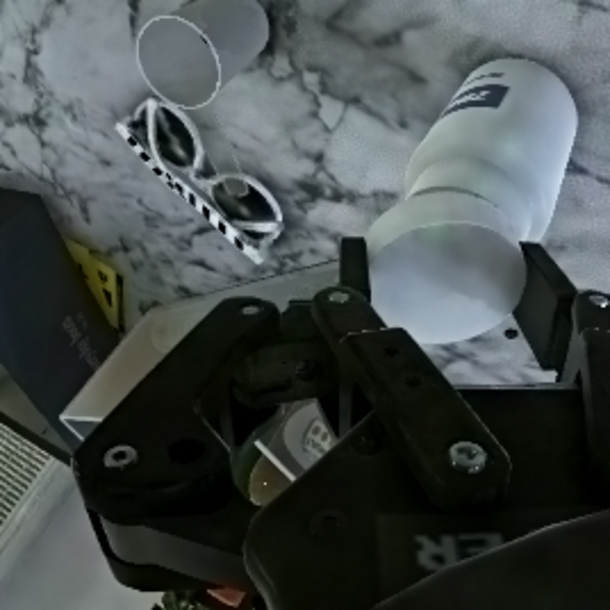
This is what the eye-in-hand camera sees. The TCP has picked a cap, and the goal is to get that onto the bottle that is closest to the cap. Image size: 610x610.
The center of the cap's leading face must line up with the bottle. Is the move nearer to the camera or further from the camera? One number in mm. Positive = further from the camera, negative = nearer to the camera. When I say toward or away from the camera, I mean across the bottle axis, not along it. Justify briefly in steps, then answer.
Leading end at [439, 257], bottle at [456, 241]
Gap along the axis ≈ 13.5 mm
Pushed straight on, it lands at [453, 230]
Its miss has a component of 8.3 px nearer to the camera
Scale that way ≈ 2.41 px/mm
Offset = 8.3 / 2.41 = 3.4 mm
Answer: +3.4

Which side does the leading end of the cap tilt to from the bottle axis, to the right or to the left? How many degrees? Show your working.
Leading end at [439, 257]
10 mm back along its center line: [443, 281]
If it were straight, that would be at [428, 279]
The difference has a component of 14.4 px to the right
At about 3.58 px/mm, that's 14.4 / 3.58 = 4.0 mm
Its tail end leans asin(4.0 / 10) = 24° that way, so its leading end points to the left
Answer: Left, 24 degrees

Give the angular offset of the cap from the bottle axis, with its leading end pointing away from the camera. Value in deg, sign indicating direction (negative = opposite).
+9

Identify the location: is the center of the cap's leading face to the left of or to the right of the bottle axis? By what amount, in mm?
Left, 2.3 mm

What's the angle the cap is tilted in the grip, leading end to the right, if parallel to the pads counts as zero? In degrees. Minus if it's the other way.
0

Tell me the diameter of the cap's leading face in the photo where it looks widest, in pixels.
160 px

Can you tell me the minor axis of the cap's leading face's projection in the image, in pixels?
121 px

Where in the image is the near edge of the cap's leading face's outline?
[465, 192]

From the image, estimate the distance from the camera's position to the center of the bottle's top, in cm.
18.5 cm

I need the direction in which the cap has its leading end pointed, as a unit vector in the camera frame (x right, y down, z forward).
[0.00, -0.72, 0.69]

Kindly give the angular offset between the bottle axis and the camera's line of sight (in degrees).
42 degrees
